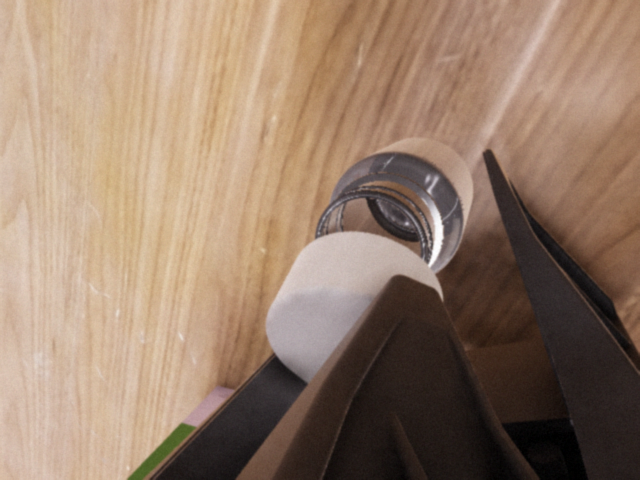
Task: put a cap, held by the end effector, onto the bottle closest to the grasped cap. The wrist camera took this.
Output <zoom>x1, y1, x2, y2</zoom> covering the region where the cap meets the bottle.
<zoom>250, 80, 540, 370</zoom>
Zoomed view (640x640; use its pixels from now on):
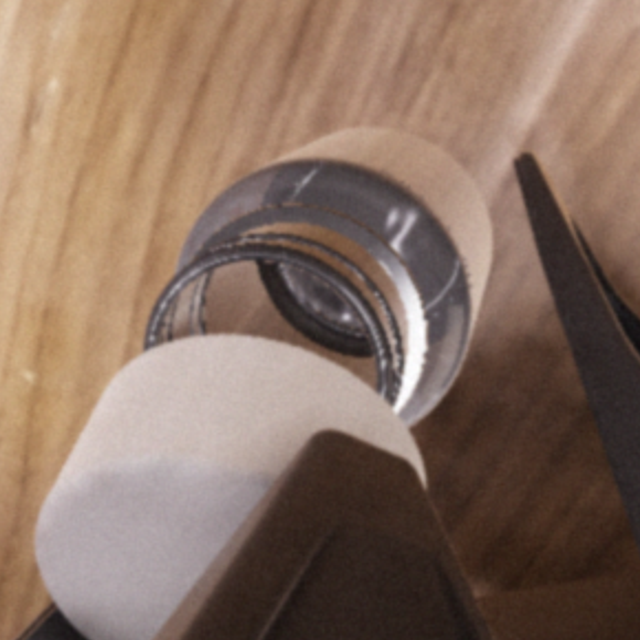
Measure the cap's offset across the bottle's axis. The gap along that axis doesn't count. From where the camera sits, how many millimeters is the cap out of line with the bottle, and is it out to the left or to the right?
4.5 mm, to the right
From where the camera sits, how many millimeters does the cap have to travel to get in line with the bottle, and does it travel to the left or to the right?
4.5 mm, to the left
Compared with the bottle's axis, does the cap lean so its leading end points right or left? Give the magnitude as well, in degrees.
left, 3 degrees
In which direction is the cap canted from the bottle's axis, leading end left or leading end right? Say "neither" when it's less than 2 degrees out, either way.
left
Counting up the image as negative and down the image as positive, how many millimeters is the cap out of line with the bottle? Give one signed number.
+4.5 mm
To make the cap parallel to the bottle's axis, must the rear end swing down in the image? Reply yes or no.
no
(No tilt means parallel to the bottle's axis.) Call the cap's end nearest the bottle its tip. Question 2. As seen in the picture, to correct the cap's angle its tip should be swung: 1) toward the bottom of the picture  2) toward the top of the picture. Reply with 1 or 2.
1
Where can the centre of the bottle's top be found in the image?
(260, 373)
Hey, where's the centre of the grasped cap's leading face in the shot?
(252, 469)
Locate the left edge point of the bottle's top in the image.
(139, 356)
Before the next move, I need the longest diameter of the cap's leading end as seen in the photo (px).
341 px
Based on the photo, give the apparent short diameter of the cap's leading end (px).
235 px
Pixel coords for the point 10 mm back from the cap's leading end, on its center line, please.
(230, 536)
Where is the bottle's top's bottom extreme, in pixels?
(255, 490)
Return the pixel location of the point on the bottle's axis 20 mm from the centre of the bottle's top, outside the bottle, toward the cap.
(208, 433)
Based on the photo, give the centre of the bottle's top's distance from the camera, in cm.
12.2 cm
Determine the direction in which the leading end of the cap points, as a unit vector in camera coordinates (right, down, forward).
[0.30, -0.60, 0.74]
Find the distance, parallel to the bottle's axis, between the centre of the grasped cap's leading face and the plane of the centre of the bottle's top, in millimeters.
17.8 mm
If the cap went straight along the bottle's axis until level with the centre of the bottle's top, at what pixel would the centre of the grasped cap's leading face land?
(292, 411)
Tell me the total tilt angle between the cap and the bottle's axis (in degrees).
19 degrees
